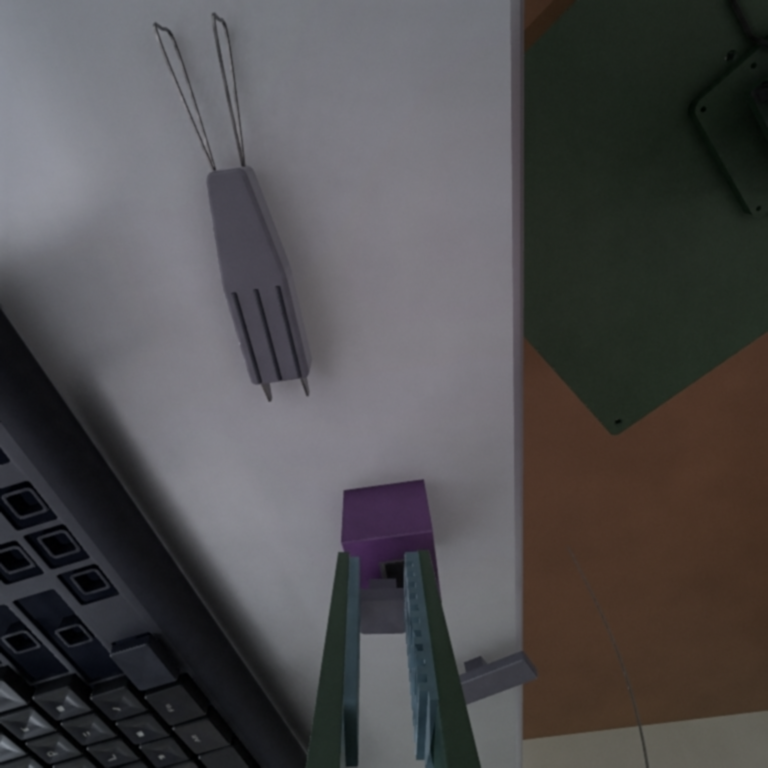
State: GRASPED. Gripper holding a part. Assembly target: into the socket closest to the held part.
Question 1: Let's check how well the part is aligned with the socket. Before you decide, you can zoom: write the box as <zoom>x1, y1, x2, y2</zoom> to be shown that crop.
<zoom>270, 520, 440, 690</zoom>
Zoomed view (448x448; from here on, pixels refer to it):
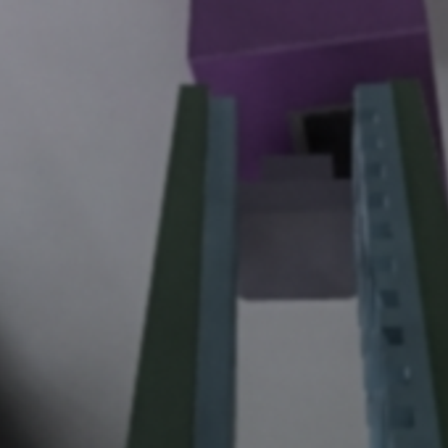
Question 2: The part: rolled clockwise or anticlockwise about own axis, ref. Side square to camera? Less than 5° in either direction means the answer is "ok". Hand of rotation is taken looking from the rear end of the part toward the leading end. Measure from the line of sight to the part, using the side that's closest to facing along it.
ok
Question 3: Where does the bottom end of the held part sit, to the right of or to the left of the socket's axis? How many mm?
8 mm left
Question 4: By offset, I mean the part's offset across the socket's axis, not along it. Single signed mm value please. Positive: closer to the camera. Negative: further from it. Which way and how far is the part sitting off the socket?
-3
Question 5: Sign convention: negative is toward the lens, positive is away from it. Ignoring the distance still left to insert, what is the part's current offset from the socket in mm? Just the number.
3
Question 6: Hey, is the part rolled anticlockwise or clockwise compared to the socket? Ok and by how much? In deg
9° clockwise
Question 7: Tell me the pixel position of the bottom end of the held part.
[296, 180]
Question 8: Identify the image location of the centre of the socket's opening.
[355, 147]
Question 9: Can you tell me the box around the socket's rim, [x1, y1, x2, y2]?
[295, 102, 413, 190]
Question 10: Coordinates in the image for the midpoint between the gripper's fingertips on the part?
[299, 167]
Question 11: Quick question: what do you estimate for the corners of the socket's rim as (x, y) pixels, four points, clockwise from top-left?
[295, 116], [402, 102], [413, 176], [309, 190]
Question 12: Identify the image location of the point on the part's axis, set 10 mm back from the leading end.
[298, 248]
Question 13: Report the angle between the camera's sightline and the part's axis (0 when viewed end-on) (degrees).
48
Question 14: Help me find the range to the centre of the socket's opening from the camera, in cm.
17.9 cm
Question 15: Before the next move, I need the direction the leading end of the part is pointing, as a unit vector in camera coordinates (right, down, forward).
[-0.03, -0.44, 0.90]
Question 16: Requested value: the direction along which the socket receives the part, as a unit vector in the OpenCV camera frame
[-0.04, -0.46, 0.89]
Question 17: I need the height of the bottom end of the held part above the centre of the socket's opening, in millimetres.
2
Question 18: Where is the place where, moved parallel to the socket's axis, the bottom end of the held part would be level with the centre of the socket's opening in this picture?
[295, 165]
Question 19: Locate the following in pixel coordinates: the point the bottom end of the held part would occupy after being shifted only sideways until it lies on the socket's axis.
[356, 161]
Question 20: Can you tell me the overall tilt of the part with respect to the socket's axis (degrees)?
2
